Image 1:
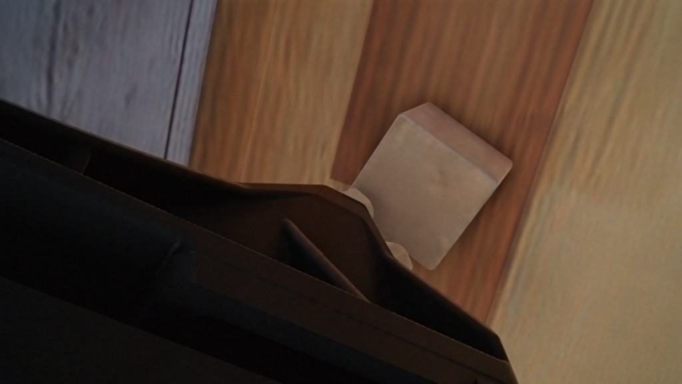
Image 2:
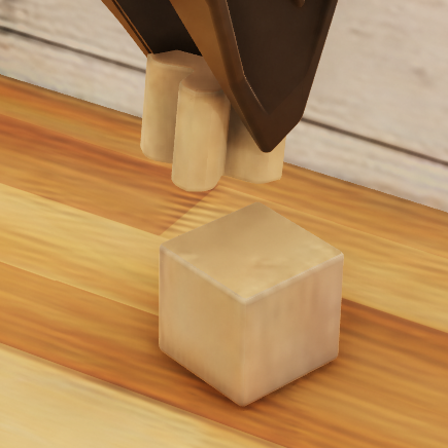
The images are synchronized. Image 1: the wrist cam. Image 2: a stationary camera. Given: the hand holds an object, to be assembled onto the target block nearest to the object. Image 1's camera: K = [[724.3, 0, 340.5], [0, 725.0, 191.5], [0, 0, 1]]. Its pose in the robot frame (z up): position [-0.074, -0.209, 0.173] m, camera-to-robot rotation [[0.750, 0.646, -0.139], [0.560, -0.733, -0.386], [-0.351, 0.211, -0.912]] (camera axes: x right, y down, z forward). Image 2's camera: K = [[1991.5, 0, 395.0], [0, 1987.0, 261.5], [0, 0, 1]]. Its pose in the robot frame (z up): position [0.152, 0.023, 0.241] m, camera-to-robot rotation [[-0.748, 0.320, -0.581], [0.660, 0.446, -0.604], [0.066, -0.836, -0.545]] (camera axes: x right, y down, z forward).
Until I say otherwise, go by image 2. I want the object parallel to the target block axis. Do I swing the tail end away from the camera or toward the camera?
Toward
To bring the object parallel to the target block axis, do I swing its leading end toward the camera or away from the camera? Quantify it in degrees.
Away, 5.1 deg
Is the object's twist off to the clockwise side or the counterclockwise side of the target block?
clockwise
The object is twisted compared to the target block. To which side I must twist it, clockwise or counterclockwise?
Counterclockwise
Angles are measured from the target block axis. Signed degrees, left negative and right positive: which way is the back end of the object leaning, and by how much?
+3.9°
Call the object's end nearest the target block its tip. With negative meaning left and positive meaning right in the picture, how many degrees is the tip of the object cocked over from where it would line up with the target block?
-3.9°
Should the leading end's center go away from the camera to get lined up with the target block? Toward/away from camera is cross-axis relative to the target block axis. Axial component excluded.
No
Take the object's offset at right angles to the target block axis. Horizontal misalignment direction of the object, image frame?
left
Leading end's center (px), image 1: [353, 253]
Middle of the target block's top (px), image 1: [415, 194]
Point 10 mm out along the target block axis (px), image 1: [404, 203]
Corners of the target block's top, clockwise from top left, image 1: [399, 111], [499, 184], [431, 274], [338, 203]
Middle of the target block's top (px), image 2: [251, 246]
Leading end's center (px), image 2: [209, 165]
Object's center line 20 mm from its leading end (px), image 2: [217, 84]
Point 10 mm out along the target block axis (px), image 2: [253, 208]
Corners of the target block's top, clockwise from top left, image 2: [156, 242], [258, 197], [347, 251], [245, 300]
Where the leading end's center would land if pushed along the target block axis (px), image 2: [208, 208]
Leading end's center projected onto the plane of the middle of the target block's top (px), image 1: [368, 240]
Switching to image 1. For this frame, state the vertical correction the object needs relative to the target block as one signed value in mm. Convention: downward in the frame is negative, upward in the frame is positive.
+14 mm
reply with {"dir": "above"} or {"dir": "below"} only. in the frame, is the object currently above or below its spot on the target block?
{"dir": "below"}
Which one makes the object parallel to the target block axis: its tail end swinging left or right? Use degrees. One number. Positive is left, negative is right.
-5.9
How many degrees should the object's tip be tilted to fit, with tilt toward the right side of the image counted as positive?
-5.9°
